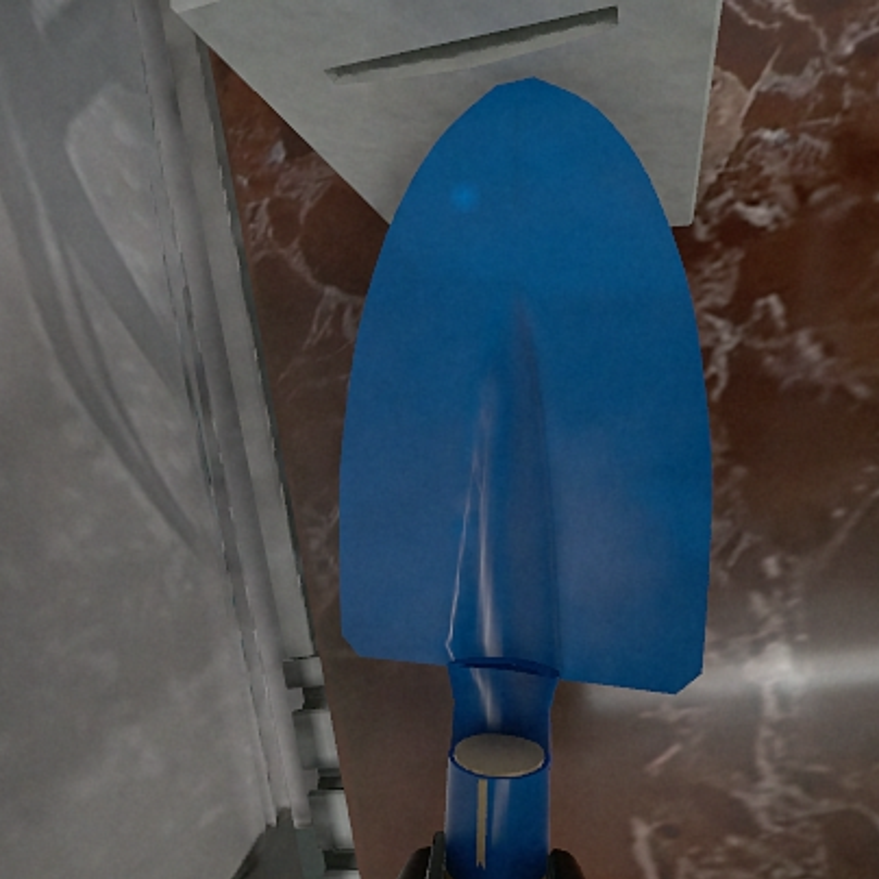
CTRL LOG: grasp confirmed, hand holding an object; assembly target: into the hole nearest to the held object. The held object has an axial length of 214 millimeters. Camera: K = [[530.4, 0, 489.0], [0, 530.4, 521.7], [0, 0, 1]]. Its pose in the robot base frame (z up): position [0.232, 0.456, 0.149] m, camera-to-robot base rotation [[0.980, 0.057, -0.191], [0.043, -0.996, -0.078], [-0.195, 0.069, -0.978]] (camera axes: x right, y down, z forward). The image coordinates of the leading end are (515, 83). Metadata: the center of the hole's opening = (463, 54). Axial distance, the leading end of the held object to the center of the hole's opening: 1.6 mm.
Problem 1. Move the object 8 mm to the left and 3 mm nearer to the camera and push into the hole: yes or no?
Yes. It's already straight, so go ahead.

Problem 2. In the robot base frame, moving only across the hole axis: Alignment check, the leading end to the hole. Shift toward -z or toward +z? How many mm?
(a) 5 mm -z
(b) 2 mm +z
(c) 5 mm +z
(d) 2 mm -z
c

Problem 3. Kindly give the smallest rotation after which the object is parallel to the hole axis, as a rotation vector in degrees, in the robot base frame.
[1, 0, -2]

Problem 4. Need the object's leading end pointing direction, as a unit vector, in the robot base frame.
[-0.03, 1.00, -0.02]

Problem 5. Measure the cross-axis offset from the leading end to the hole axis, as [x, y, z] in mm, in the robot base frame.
[-7.3, 0.0, 4.7]

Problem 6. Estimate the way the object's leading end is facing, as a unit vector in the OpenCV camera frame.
[0.02, -1.00, -0.05]

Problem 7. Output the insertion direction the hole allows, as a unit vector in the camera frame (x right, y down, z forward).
[0.04, -1.00, -0.08]

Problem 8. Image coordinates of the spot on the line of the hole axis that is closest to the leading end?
(463, 65)

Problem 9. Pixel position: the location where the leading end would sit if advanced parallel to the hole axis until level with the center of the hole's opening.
(516, 73)

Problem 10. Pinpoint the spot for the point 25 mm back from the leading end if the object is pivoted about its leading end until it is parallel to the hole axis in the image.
(508, 247)
